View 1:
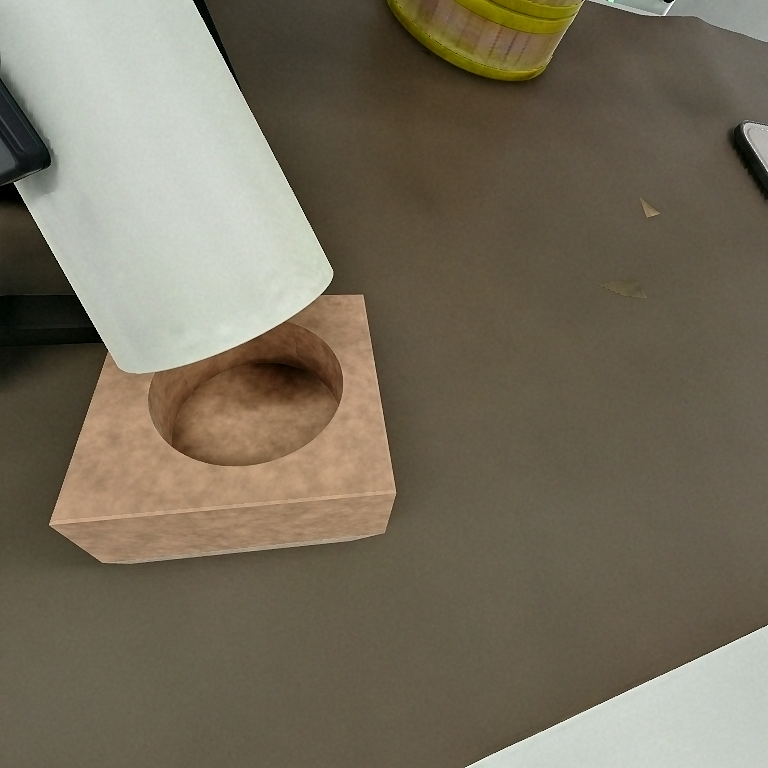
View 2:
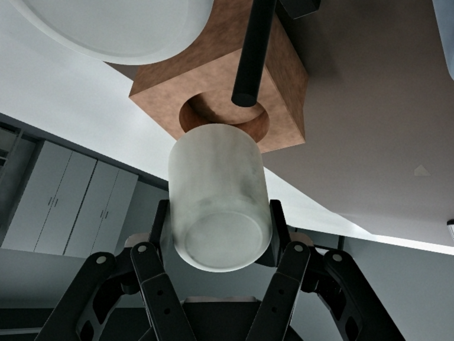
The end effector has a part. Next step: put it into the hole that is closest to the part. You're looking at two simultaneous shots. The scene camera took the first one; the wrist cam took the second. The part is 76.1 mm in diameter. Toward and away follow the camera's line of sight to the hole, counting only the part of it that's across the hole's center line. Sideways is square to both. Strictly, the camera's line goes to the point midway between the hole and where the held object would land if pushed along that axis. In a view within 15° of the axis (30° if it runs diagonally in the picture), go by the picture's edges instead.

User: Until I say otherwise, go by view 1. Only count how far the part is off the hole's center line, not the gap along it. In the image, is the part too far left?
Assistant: Yes

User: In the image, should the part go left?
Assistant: No

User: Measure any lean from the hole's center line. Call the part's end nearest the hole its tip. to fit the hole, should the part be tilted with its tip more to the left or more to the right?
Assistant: left

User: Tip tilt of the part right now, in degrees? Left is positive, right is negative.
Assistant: -14.2°

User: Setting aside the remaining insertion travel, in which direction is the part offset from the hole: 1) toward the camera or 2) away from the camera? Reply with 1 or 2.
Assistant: 1

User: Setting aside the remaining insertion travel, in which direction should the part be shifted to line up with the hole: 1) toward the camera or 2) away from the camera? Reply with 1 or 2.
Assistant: 2

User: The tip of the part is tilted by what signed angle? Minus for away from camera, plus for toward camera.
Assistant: +26.4°
